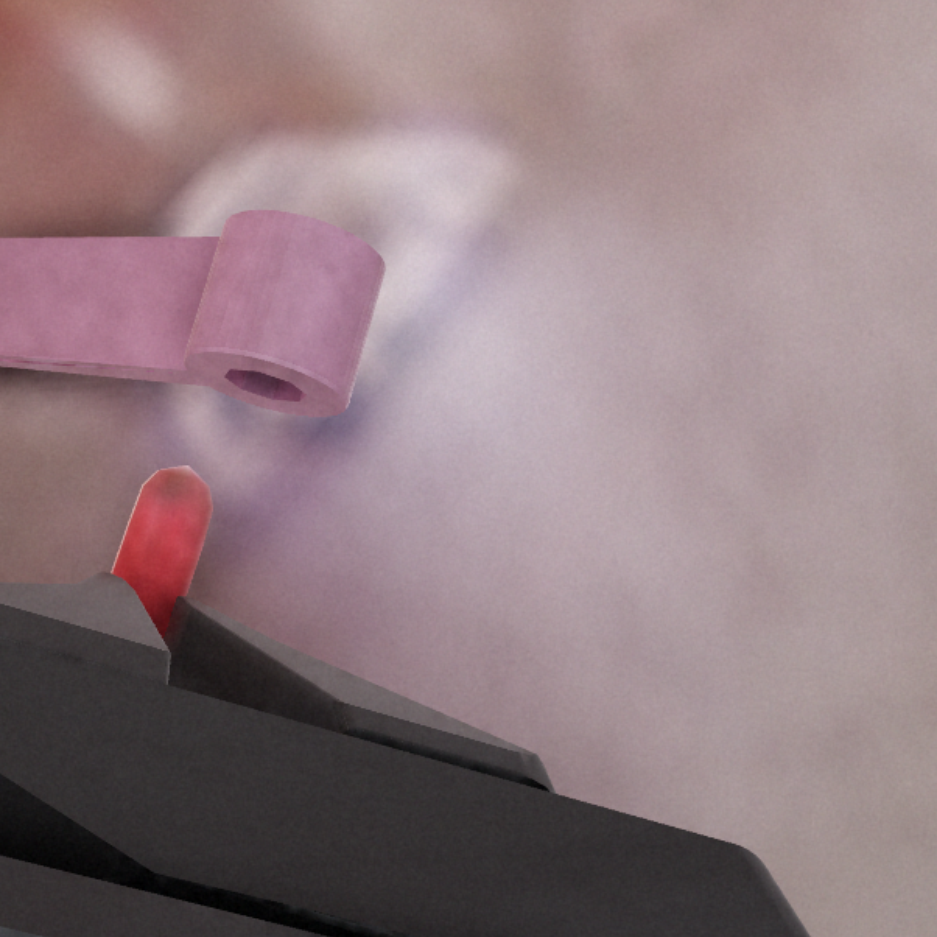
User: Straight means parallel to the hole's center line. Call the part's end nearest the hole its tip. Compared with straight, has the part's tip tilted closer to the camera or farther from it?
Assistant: Closer to the camera.
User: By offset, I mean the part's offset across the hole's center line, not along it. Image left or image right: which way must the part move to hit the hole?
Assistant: Image right
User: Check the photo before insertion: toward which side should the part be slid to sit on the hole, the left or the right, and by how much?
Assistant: The right, 7 mm
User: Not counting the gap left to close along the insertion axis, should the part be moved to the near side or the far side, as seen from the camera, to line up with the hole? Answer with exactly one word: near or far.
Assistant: far
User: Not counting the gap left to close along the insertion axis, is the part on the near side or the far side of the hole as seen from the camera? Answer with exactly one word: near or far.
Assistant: near
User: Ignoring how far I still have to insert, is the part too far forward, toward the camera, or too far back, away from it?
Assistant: It's too far forward.
